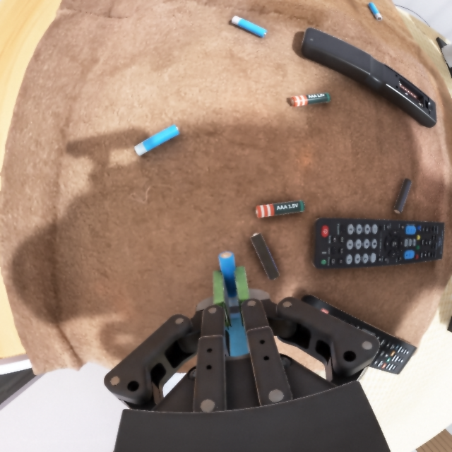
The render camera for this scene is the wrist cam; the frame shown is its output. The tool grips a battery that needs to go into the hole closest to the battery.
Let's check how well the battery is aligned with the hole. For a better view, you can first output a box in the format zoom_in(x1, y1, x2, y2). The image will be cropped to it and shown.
zoom_in(200, 240, 300, 340)
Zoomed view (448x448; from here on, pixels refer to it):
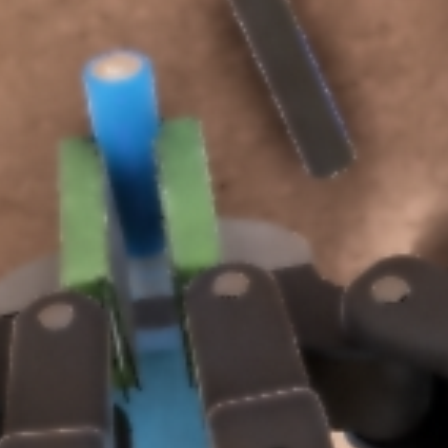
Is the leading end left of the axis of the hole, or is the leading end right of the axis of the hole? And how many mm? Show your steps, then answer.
Leading end at (150, 276), hole at (156, 312)
Gap along the axis ≈ 6.0 mm
Pushed straight in, it lands at (153, 306)
Its miss has a component of 1.9 px left
Scale that way ≈ 5.68 px/mm
Offset = 1.9 / 5.68 = 0.3 mm
Answer: left, 0.3 mm
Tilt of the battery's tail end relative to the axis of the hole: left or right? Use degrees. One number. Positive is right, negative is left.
-2
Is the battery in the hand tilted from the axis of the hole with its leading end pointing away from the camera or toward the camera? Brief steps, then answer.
If it were straight, the battery would be seen about 68° from end-on
It's seen about 48° from end-on
Its tail end leans 68 - 48 = 20° toward the camera, so its leading end points away from the camera
Answer: away
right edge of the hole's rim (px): (196, 307)
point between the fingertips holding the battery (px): (135, 180)
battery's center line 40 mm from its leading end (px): (119, 85)
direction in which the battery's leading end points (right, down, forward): [0.14, 0.91, 0.39]
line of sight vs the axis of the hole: 66°
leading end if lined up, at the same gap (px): (152, 280)
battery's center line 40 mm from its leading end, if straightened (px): (126, 53)
